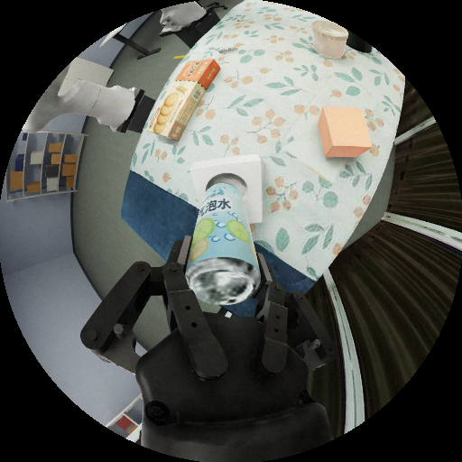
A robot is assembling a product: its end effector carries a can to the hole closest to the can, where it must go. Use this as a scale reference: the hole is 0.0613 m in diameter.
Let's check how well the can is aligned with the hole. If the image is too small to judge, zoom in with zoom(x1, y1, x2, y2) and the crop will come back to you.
zoom(100, 130, 330, 360)
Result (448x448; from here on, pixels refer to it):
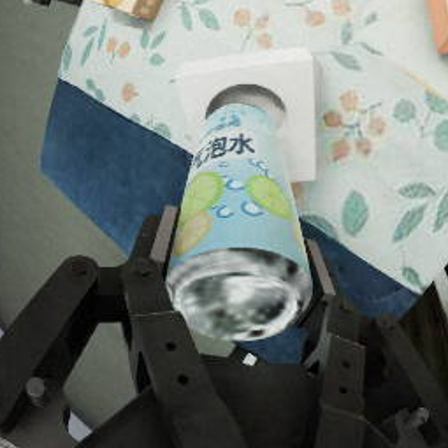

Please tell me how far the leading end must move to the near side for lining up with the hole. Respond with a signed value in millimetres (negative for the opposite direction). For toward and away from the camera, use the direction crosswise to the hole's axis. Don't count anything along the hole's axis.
+8.0

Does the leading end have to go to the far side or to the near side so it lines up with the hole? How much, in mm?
near side, 8.0 mm

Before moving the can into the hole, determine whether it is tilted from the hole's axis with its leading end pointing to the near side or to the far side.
far side

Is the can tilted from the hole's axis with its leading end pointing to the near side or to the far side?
far side

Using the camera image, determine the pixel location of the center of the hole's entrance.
(246, 121)

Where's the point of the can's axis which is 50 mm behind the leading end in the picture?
(238, 170)

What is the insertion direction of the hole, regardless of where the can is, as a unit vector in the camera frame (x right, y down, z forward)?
[-0.02, -0.69, 0.72]

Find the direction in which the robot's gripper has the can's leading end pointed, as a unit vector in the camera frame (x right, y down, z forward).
[-0.04, -0.59, 0.81]

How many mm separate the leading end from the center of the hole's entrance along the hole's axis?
Hard to tell from this far: about 0 to 9 mm. A closer look would help.

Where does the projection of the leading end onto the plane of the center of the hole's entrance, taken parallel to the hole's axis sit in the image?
(239, 130)

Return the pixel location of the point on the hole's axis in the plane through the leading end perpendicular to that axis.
(246, 125)

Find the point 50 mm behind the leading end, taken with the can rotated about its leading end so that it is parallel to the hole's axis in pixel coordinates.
(237, 179)
